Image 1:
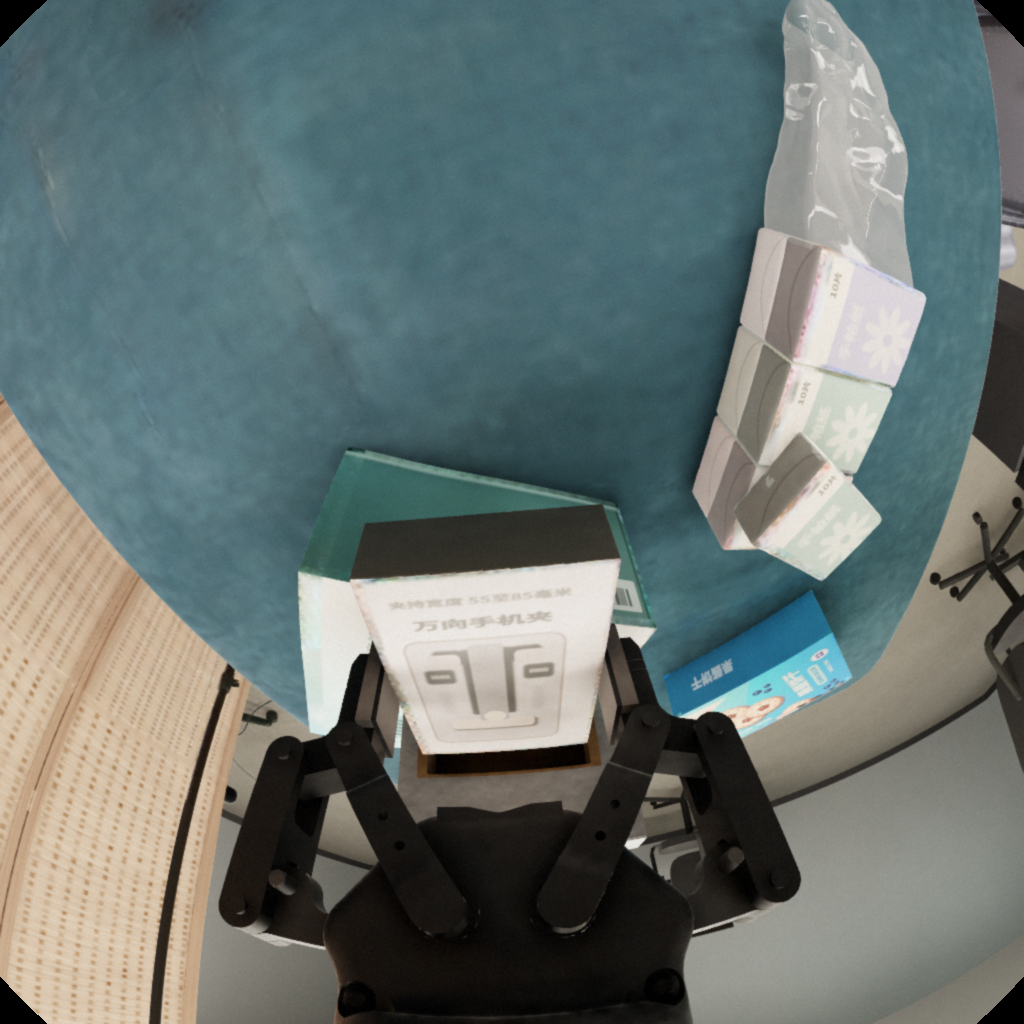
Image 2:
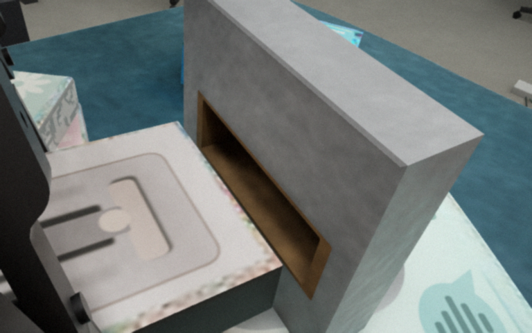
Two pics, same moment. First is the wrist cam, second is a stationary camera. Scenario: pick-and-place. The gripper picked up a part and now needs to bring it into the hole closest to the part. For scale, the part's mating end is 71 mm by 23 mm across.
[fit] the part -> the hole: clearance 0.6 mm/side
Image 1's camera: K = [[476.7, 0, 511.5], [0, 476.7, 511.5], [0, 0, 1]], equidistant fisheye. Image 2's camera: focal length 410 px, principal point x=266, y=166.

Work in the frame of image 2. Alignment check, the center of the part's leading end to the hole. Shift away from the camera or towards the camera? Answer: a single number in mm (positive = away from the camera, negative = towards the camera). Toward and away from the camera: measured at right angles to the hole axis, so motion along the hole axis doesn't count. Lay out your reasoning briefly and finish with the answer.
Image 2: leading end at x=221, y=205, hole at x=248, y=184
Image 1: leading end at x=503, y=727, hole at x=507, y=746
Let g be the gap along the axis, d the offset away from image 2's camera, and s the offset downward in image 2
s ≈ 3.6 mm
In image 2 it looks 11.0 mm out along the axis: 0.91 g + 0.42 d - 0.01 s = 11.0
In image 1 it looks 0.0 mm across the axis (right is positive): 0.72 d - 0.7 s = 0.0
Solving: g = 10.5 mm, d = 3.5 mm
=> -3.5
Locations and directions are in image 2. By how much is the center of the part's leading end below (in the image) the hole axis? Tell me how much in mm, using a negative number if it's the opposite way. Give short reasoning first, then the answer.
Leading end at x=221, y=205, hole at x=248, y=184
Gap along the axis ≈ 10.5 mm
Pushed straight in, it lands at x=248, y=195
Its miss has a component of 10.4 px down in the image
Scale that way ≈ 2.89 px/mm
Offset = 10.4 / 2.89 = 3.6 mm
=> 3.6
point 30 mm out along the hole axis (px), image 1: x=501, y=719
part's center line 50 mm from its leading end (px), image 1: x=492, y=667
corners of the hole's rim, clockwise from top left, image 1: x=428, y=727, x=583, y=716, x=590, y=763, x=426, y=774
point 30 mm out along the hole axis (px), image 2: x=165, y=213
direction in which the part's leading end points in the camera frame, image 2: [0.84, -0.29, 0.46]
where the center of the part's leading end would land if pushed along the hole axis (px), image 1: x=505, y=737
